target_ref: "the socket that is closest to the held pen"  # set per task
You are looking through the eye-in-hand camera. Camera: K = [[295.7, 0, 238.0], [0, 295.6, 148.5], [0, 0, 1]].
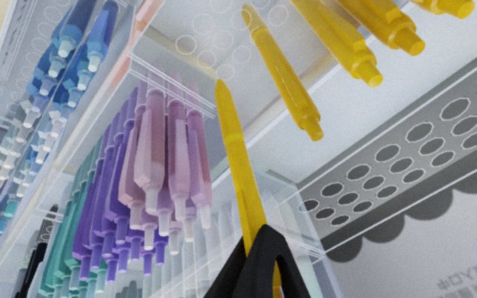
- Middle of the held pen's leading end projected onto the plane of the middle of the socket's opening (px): (218,76)
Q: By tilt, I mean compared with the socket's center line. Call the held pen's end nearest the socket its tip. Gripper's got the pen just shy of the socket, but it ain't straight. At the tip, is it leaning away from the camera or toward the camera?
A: Toward
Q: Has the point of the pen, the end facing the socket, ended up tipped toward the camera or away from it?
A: Toward the camera
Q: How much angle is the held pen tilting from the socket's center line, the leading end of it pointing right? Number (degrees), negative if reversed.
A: -1
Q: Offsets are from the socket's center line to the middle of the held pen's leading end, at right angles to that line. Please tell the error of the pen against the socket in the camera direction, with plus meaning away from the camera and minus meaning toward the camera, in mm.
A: +1.6 mm
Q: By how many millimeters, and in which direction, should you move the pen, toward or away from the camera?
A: 1.6 mm toward the camera
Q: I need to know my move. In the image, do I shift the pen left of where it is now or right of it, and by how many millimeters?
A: Right of it, 5.1 mm
